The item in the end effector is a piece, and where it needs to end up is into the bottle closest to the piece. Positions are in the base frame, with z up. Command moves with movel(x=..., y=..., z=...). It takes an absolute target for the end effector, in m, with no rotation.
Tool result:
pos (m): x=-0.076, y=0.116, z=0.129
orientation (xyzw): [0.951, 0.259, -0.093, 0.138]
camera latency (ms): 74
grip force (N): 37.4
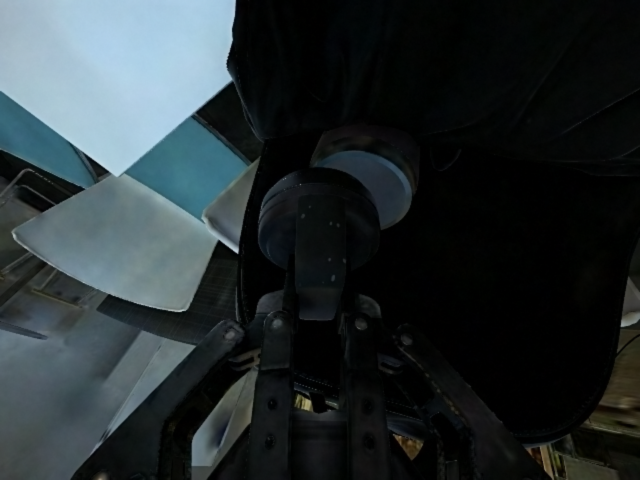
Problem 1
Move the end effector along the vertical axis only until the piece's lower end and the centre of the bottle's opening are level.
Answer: movel(x=-0.076, y=0.116, z=0.108)
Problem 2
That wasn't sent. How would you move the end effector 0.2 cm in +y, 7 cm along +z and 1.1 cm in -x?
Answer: movel(x=-0.087, y=0.118, z=0.199)
